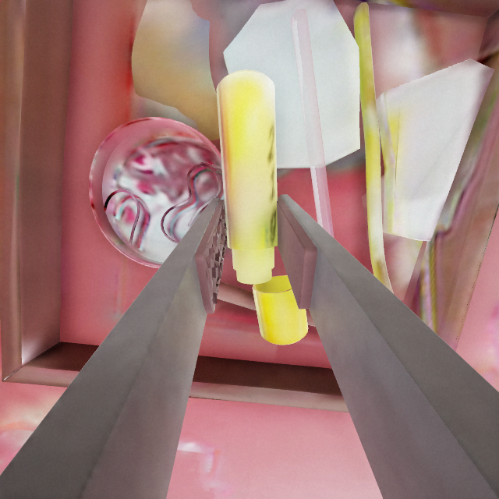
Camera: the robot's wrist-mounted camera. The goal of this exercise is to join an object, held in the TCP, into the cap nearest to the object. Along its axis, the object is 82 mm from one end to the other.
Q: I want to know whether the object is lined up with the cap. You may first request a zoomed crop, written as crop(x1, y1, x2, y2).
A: crop(150, 150, 390, 390)
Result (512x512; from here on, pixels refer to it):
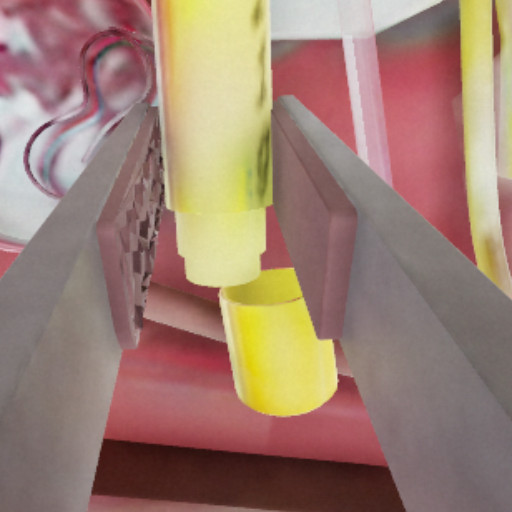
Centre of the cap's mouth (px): [270, 285]
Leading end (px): [223, 273]
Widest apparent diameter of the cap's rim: 92 px
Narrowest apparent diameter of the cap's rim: 33 px
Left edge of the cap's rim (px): [224, 293]
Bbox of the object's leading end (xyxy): [185, 261, 260, 286]
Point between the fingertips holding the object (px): [215, 143]
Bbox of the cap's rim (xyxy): [225, 269, 317, 305]
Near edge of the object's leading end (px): [223, 286]
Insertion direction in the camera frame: [0.17, 0.97, 0.17]
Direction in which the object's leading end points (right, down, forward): [0.05, 0.98, 0.19]
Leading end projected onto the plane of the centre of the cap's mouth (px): [226, 291]
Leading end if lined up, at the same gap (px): [267, 267]
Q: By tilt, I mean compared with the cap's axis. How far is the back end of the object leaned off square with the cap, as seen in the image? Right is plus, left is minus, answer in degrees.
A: 7°
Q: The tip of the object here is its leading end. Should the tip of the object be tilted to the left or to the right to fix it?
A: The tip should be tilted to the right.
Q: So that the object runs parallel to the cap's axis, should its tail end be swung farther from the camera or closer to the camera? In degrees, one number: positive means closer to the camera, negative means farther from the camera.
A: -1
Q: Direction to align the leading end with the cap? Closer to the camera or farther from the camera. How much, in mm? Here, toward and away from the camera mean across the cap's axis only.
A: Closer, 0.8 mm
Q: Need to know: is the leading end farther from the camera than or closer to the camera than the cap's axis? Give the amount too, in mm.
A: Farther, 0.8 mm
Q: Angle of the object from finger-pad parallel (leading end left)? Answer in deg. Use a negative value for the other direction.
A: 0
